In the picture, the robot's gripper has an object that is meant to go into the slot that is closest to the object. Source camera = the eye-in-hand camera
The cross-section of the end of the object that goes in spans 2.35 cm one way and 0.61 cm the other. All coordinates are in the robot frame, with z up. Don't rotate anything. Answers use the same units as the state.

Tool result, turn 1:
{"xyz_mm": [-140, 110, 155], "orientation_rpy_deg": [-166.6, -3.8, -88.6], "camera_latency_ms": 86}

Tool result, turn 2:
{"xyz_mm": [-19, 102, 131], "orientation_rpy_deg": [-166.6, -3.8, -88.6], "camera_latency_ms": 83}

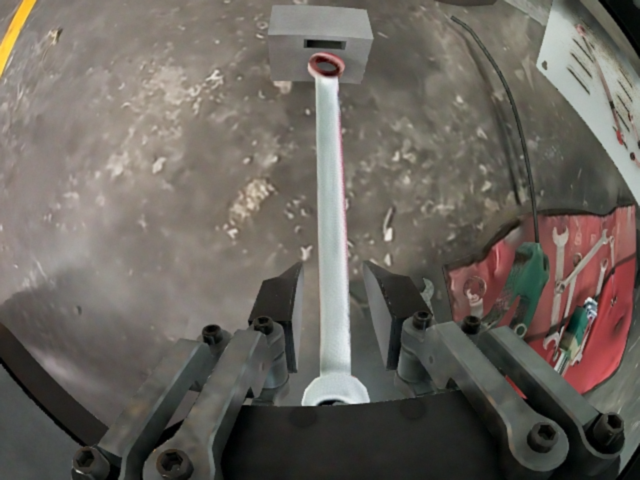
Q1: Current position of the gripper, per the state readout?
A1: [-19, 102, 131]
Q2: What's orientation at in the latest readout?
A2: [-166.6, -3.8, -88.6]
